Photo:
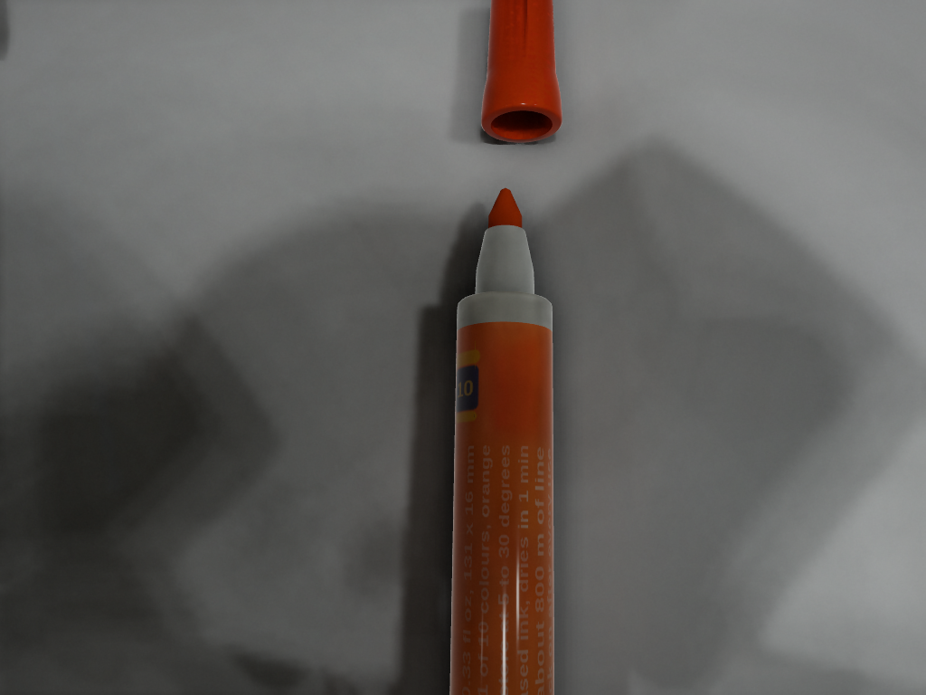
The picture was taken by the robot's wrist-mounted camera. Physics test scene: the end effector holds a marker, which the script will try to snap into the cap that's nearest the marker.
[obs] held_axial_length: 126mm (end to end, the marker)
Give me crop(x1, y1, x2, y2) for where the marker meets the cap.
crop(380, 100, 640, 360)
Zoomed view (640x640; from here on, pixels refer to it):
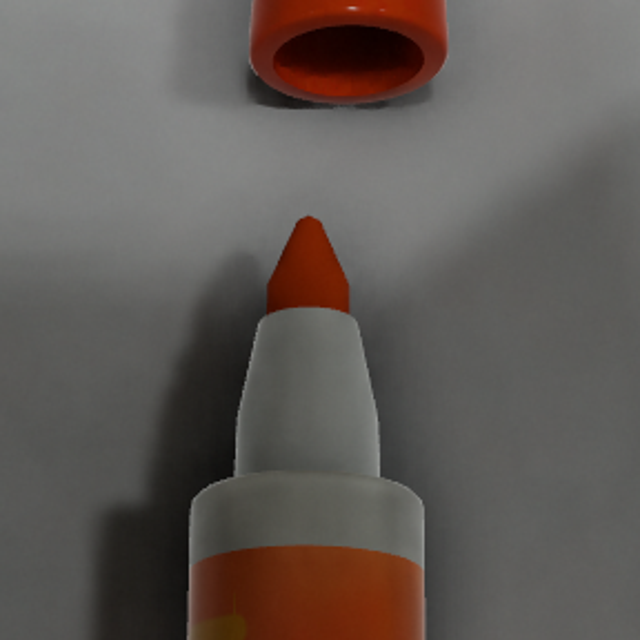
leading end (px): [308, 215]
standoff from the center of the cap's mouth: 11.9 mm
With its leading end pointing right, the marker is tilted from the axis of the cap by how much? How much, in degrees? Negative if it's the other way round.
0
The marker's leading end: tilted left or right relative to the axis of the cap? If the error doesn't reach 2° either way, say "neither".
neither
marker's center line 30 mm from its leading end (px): [306, 617]
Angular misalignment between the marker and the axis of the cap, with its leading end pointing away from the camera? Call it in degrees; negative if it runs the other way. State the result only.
3
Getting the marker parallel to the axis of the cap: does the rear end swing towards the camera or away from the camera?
away
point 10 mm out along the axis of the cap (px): [347, 190]
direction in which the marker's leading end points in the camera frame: [0.02, -0.98, 0.22]
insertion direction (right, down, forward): [0.02, -0.99, 0.16]
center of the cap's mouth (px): [348, 62]
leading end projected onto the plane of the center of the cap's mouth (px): [310, 61]
